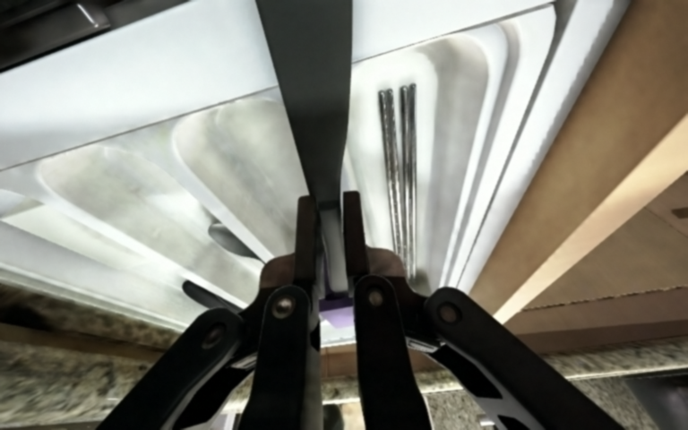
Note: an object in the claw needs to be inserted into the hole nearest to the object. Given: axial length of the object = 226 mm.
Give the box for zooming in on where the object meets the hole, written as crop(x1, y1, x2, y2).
crop(300, 230, 400, 330)
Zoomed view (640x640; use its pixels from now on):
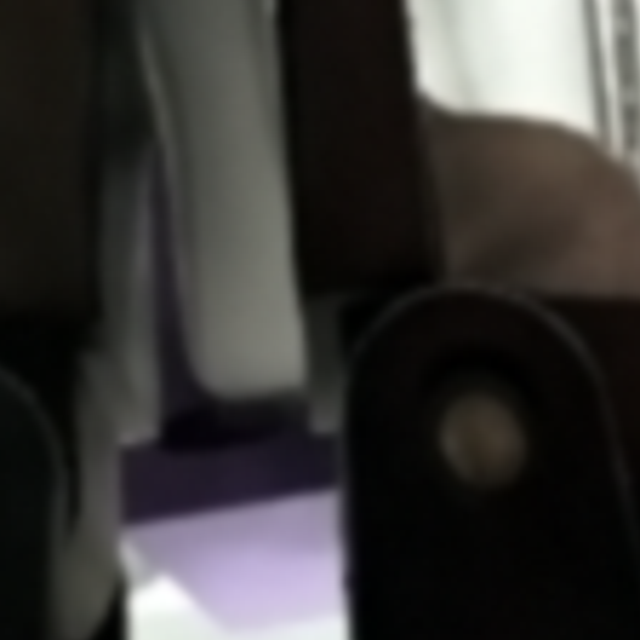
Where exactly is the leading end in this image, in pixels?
(277, 393)
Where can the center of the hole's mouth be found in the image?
(228, 423)
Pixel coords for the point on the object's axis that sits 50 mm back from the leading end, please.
(252, 232)
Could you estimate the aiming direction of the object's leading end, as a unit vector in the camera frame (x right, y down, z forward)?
[0.05, 0.61, 0.79]
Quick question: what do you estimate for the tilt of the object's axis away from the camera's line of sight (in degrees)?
18°
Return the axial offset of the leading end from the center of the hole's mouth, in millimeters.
1 mm
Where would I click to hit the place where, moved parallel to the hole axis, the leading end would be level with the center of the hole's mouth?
(280, 397)
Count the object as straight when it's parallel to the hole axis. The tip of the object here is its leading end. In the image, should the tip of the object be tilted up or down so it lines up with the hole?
down
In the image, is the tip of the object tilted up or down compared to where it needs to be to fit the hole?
up
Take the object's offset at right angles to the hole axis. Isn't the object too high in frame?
Yes
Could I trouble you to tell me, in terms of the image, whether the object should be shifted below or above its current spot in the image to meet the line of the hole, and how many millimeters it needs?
Below, 3 mm
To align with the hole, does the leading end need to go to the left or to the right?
Left
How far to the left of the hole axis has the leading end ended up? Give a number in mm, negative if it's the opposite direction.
-7
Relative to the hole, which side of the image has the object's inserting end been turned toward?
Left
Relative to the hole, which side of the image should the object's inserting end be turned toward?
Right
